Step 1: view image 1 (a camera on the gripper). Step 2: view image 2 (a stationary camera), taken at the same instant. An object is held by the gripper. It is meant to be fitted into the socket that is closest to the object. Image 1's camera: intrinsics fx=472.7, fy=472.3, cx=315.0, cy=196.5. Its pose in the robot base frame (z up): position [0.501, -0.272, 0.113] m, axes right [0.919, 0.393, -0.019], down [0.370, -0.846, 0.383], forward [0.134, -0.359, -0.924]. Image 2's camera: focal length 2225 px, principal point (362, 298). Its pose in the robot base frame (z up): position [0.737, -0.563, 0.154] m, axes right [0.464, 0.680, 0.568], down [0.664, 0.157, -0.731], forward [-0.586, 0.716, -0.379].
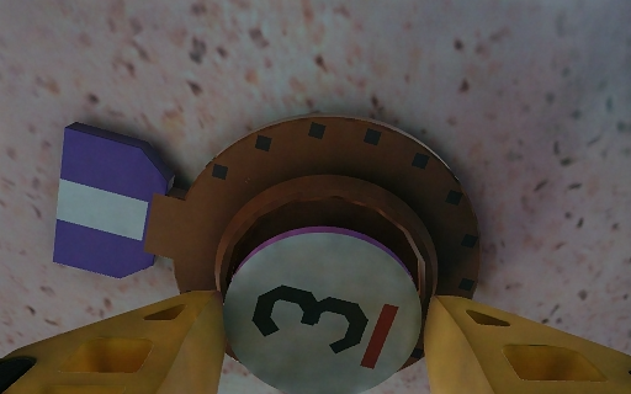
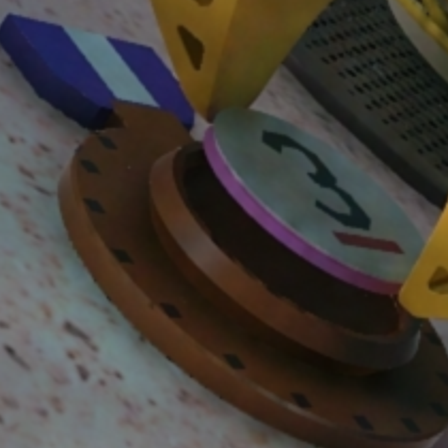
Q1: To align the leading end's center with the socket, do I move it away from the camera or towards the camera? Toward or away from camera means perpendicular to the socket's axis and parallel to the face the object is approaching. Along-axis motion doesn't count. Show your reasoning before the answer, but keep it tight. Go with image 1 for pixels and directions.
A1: Image 1: leading end at (322, 312), socket at (326, 287)
Image 2: leading end at (311, 208), socket at (299, 239)
Let g be the gap along the axis, d the offset away from image 1's camera, and s the offset to the right in image 1
s ≈ -0.8 mm
In image 1 it looks 5.1 mm out along the axis: 0.55 g + 0.83 d + 0.01 s = 5.1
In image 2 it looks 4.9 mm out along the axis: 0.93 g - 0.36 d - 0.12 s = 4.9
Solving: g = 6.0 mm, d = 2.2 mm
Answer: towards
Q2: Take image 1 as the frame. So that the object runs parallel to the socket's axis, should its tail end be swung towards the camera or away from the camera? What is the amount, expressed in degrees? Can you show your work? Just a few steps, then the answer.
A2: If it were straight, the object would be seen about 36° from end-on
It's seen about 35° from end-on
Its tail end leans 36 - 35 = 1° towards the camera, so its leading end points away from the camera
Answer: away, 1°
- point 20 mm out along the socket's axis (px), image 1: (326, 350)
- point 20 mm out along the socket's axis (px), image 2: (373, 141)
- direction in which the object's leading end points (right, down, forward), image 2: [-0.57, 0.73, 0.36]
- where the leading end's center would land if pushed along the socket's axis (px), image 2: (289, 237)
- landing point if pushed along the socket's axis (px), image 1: (322, 296)
